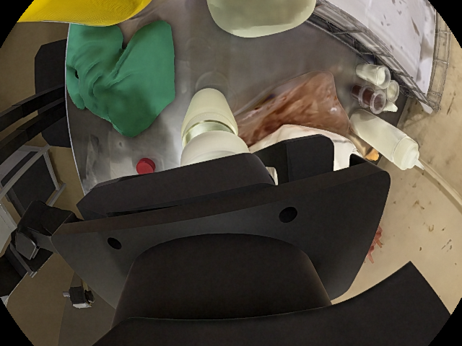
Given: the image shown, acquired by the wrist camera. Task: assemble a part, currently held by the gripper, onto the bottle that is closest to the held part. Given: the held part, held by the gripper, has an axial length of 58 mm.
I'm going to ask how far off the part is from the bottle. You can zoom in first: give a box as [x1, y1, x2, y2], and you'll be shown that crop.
[150, 100, 280, 230]
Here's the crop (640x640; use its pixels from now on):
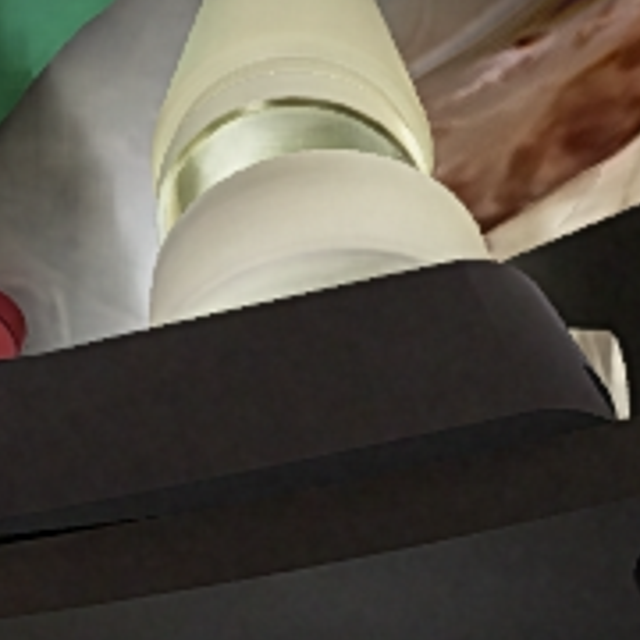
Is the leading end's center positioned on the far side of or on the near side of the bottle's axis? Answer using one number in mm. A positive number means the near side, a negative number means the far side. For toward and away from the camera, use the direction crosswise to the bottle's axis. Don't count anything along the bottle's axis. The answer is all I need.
-2.0
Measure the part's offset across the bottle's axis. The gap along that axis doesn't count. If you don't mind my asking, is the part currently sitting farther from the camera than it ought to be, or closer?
farther
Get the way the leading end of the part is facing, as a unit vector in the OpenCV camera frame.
[-0.14, -0.67, 0.73]
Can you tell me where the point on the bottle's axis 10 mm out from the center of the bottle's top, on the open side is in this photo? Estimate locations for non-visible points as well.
x=294, y=255
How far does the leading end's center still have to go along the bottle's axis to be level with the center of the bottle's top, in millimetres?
20.9 mm
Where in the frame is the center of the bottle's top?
x=293, y=228
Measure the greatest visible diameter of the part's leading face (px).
339 px
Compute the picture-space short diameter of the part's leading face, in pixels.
266 px
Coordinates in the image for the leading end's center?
x=322, y=298
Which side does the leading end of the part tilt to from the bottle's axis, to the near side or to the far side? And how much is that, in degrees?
near side, 7.0°
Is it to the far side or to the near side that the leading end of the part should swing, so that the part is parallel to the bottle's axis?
far side
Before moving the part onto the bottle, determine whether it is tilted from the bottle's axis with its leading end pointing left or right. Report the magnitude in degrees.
left, 1.6°
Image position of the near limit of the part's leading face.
x=315, y=148
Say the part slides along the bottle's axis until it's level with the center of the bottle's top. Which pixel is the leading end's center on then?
x=316, y=237
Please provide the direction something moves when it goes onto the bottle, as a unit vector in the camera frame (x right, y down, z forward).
[-0.12, -0.58, 0.81]
